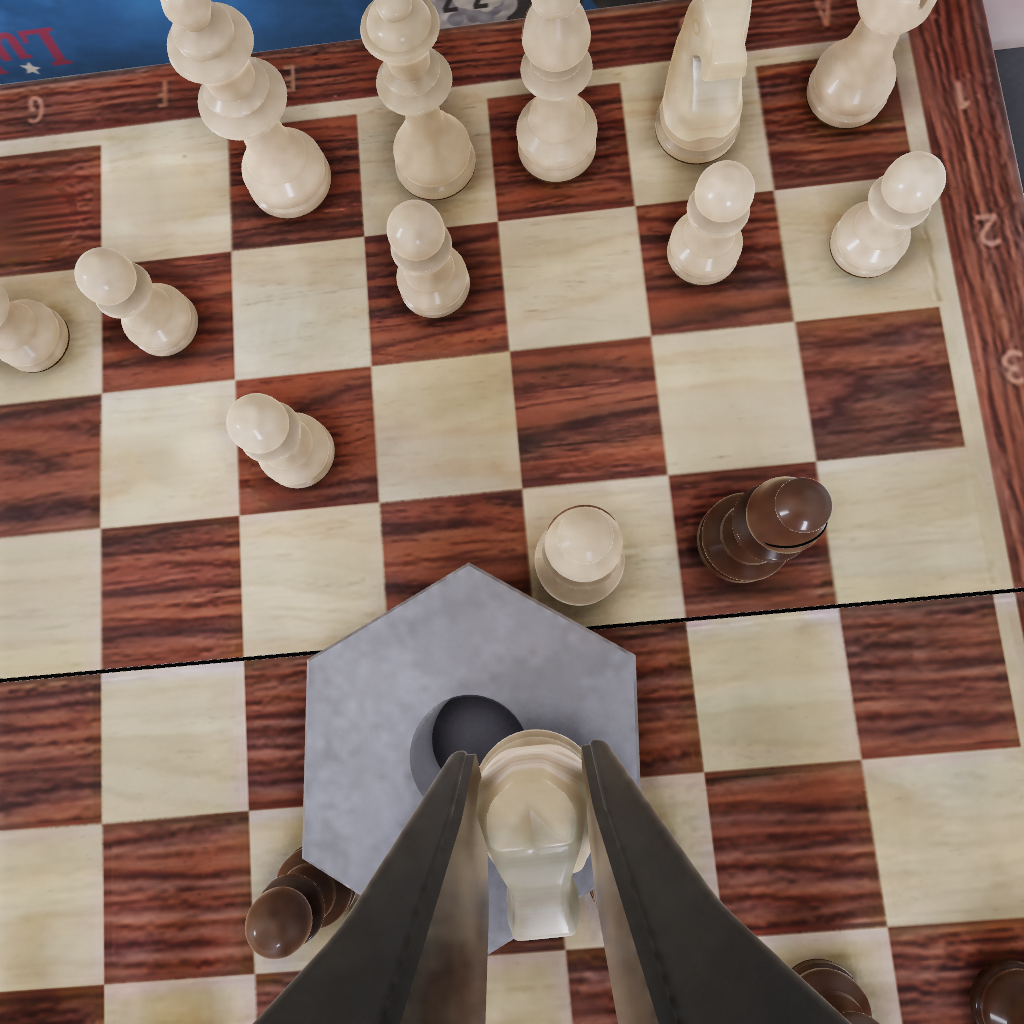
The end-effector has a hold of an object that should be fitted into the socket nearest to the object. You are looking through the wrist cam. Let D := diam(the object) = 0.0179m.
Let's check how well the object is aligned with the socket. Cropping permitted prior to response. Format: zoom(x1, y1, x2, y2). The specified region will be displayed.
zoom(330, 560, 730, 960)
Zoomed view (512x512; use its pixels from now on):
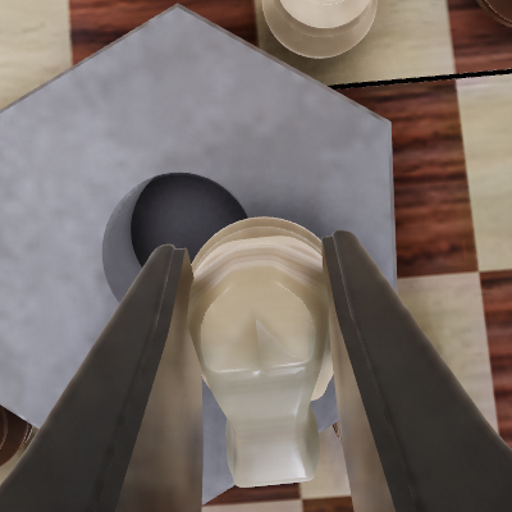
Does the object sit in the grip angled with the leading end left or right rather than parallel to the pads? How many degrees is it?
0°
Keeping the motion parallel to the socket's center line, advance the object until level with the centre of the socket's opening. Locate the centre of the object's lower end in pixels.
[267, 284]
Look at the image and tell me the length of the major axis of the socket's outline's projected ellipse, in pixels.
160 px
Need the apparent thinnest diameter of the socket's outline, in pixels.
153 px
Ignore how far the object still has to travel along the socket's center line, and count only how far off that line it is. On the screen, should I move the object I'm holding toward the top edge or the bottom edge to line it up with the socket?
top
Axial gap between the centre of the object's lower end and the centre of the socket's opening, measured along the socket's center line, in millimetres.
Can't tell exactly from nearly end-on: probably 6 to 20 mm. A look from the side would help.
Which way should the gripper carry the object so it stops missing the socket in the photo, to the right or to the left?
It should carry it to the left.
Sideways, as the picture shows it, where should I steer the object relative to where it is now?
Further left
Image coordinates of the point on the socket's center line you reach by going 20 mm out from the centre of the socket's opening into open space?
[156, 280]
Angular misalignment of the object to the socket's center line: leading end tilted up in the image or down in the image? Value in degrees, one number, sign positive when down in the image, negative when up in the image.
-1
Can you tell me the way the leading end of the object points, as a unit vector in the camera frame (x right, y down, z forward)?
[0.03, 0.14, 0.99]
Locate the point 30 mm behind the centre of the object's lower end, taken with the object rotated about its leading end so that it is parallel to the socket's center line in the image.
[254, 369]
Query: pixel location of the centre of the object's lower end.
[264, 298]
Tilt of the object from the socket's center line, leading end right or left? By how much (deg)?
left, 1°
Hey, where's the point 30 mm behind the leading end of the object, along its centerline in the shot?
[263, 378]
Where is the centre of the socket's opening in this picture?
[178, 251]
